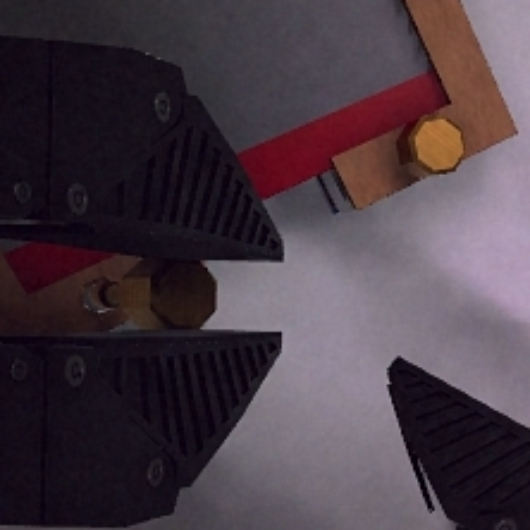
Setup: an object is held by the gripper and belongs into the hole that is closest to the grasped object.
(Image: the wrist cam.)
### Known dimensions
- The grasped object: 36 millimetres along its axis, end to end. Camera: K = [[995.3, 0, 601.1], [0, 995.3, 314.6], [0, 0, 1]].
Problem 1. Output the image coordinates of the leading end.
(93, 294)
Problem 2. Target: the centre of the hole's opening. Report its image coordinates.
(101, 298)
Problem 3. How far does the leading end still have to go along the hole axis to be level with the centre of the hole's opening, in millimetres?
Hard to tell when looking along the axis: probably 0 to 25 mm. A side view would help.
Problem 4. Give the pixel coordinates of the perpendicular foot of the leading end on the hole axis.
(103, 299)
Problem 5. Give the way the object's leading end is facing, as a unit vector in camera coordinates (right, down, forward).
[-0.82, -0.01, 0.57]
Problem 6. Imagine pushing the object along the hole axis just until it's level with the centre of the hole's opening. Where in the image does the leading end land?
(91, 293)
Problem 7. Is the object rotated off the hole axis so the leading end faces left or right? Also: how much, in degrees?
26 deg left
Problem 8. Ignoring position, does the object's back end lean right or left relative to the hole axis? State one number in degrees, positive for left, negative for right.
-26
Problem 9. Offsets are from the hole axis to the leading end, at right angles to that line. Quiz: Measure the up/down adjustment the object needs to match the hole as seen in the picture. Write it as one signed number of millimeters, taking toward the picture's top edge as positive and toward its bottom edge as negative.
-1.1 mm
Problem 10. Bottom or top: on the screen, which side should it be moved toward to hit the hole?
bottom
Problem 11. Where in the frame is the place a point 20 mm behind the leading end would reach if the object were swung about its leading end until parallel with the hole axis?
(98, 297)
